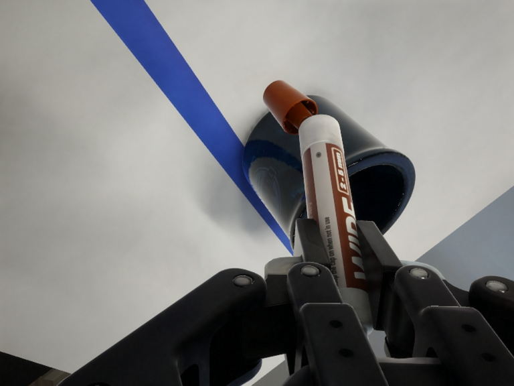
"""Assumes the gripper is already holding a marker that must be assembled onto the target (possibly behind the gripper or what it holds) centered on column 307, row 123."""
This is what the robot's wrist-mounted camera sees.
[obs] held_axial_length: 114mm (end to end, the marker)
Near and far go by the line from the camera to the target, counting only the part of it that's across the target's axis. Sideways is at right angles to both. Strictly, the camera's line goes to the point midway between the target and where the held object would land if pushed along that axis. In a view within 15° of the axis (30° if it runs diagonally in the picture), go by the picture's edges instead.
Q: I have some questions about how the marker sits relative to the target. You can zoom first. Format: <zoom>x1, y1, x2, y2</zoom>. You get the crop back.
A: <zoom>270, 80, 390, 200</zoom>
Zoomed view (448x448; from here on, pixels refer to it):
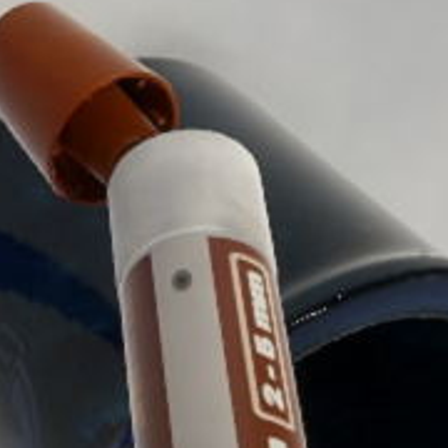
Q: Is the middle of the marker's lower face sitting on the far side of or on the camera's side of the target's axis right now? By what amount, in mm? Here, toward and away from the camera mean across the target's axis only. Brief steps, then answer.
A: Leading end at x=183, y=186, target at x=138, y=164
Gap along the axis ≈ 6.8 mm
Pushed straight on, it lands at x=152, y=156
Its miss has a component of 4.4 px away from the camera
Scale that way ≈ 5.63 px/mm
Offset = 4.4 / 5.63 = 0.8 mm
Answer: 0.8 mm to the far side
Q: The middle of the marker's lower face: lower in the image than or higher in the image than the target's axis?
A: Higher
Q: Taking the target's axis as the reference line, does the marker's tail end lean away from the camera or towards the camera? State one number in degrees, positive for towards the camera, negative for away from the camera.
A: 12
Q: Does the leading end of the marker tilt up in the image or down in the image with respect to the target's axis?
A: Up
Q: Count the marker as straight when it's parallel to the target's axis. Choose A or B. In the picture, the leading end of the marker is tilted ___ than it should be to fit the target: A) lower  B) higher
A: B
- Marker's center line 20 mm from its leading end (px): x=200, y=311
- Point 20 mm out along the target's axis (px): x=232, y=255
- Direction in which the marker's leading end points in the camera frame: [-0.01, -0.77, 0.63]
